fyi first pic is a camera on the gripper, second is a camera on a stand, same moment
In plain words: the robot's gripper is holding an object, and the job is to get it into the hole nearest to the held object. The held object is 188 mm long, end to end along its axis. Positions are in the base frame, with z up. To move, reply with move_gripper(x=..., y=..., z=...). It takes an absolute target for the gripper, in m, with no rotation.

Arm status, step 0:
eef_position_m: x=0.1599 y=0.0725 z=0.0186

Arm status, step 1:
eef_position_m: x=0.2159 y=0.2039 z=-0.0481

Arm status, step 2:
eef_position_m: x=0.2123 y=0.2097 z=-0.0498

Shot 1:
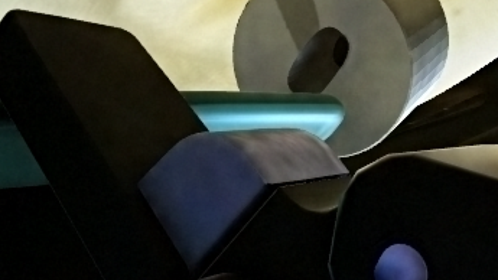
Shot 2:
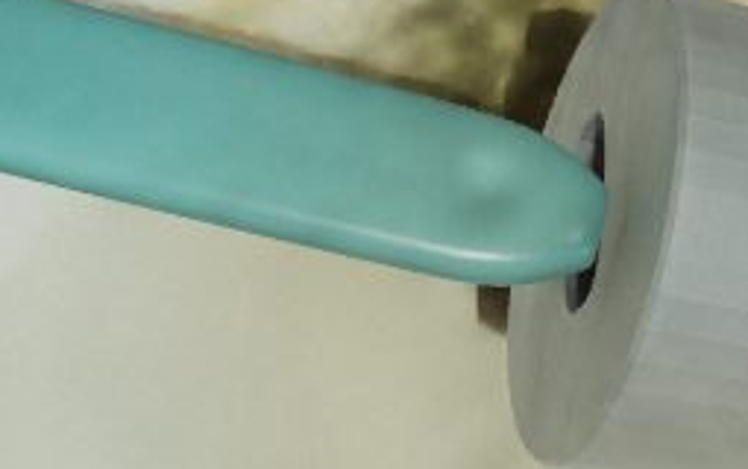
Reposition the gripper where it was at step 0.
move_gripper(x=0.1599, y=0.0725, z=0.0186)
